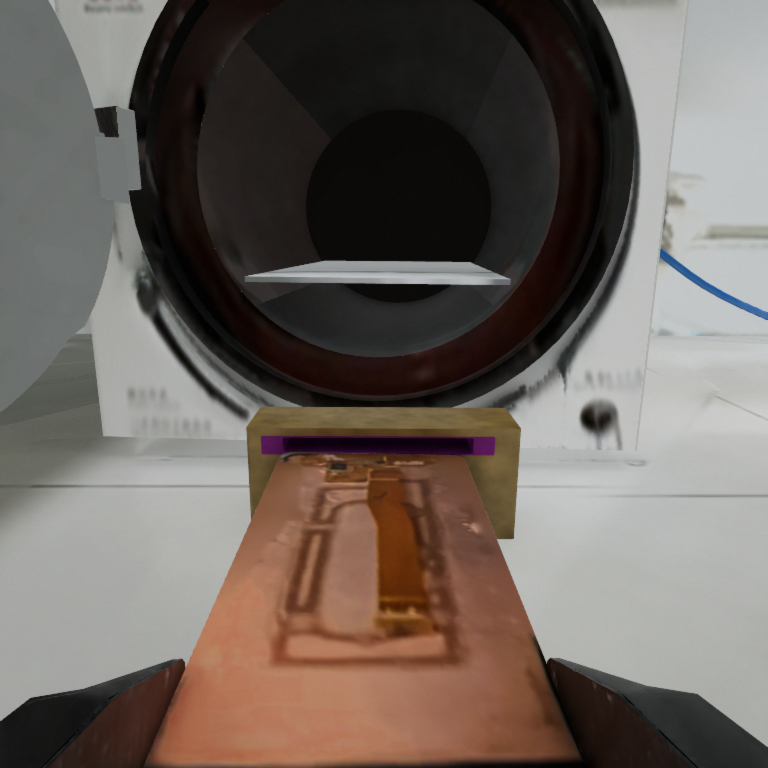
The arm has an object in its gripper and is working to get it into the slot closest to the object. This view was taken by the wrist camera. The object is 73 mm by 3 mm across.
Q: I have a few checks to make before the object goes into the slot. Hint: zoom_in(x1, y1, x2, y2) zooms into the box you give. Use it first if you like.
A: zoom_in(180, 348, 600, 768)
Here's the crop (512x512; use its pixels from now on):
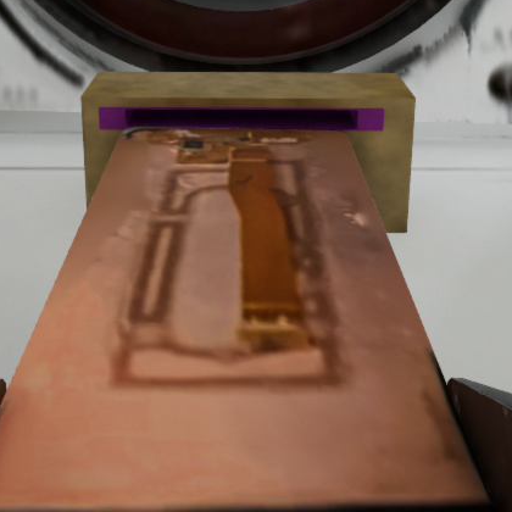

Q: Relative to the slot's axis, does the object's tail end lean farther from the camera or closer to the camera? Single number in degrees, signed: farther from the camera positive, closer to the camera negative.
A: 0.3

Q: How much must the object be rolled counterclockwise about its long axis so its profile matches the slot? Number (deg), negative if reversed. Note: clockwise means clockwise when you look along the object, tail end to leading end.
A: 1.0

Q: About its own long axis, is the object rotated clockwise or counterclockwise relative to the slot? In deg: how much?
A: 1.0 degrees clockwise

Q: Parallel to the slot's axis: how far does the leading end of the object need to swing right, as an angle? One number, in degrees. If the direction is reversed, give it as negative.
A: 0.4

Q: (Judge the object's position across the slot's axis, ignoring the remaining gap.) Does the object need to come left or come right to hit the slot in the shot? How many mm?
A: Right, 2 mm

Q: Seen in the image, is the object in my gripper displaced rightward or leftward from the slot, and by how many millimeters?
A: Leftward, 2 mm

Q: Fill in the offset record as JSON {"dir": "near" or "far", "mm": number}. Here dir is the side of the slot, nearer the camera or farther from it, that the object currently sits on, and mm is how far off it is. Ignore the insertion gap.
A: {"dir": "far", "mm": 4}
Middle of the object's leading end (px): (234, 132)
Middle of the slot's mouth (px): (241, 119)
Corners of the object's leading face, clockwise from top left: (129, 126), (339, 130), (338, 138), (130, 134)
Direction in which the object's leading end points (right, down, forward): [-0.01, -0.24, 0.97]
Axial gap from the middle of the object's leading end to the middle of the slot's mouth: 1 mm
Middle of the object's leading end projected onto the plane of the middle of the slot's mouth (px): (234, 131)
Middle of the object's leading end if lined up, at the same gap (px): (241, 119)
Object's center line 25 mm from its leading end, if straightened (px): (233, 162)
